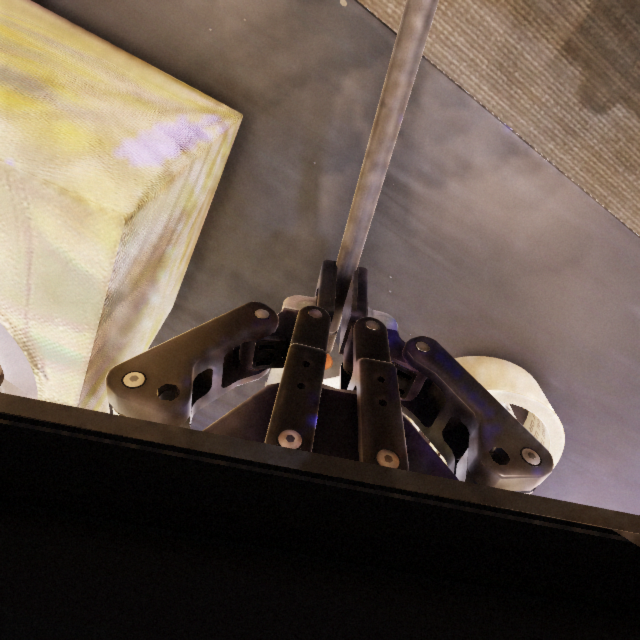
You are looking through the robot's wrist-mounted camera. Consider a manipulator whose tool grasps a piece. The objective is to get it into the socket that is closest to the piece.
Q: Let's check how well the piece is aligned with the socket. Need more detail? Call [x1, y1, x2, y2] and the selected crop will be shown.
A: [280, 310, 380, 410]
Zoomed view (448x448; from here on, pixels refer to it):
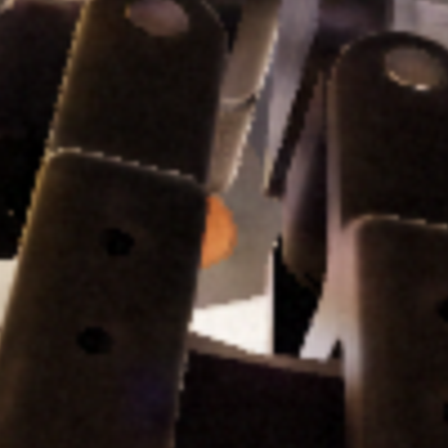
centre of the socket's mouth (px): (174, 218)
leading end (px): (191, 173)
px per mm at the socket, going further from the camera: 6.7
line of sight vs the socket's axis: 42°
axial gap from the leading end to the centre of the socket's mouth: 2.7 mm
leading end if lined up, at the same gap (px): (181, 203)
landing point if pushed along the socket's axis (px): (185, 188)

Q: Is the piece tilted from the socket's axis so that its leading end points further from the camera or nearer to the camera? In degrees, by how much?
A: nearer, 3°

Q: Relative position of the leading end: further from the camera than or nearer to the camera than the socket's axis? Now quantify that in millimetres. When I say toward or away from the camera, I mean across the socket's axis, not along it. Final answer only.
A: further, 4.8 mm
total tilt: 7°
